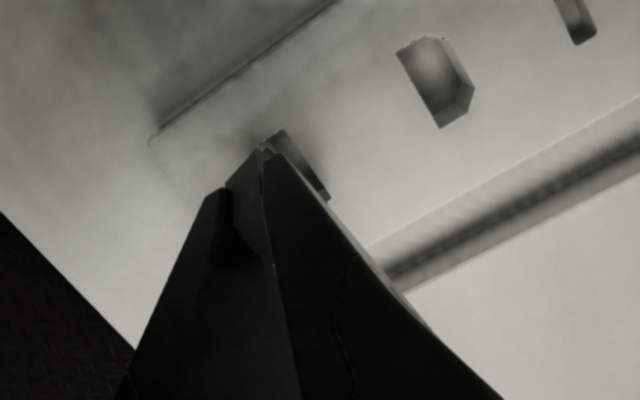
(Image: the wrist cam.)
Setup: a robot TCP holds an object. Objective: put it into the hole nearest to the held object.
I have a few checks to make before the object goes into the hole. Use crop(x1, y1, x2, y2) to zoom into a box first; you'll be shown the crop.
crop(190, 90, 380, 280)
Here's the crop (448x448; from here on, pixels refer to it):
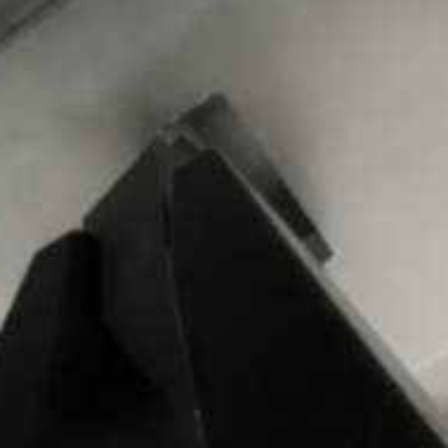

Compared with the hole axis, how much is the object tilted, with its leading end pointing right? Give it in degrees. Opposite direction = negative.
+2.3

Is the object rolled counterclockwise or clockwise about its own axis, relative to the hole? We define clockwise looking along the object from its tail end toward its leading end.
Counterclockwise

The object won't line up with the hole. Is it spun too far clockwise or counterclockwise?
It's spun 13.2° too far counterclockwise.

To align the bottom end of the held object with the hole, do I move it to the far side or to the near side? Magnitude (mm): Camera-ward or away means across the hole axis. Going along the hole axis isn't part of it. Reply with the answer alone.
2.6 mm to the near side

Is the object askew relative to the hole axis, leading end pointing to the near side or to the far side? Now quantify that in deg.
1.7° to the far side

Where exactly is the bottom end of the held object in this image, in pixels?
[231, 223]

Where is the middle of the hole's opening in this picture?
[246, 195]

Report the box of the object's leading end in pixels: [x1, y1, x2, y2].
[137, 134, 324, 309]

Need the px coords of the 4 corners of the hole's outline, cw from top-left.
[154, 133], [219, 90], [335, 255], [271, 293]

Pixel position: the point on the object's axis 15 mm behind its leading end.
[203, 278]

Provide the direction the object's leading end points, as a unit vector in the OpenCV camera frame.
[0.09, -0.33, 0.94]

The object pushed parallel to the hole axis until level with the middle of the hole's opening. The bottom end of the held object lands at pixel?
[233, 217]
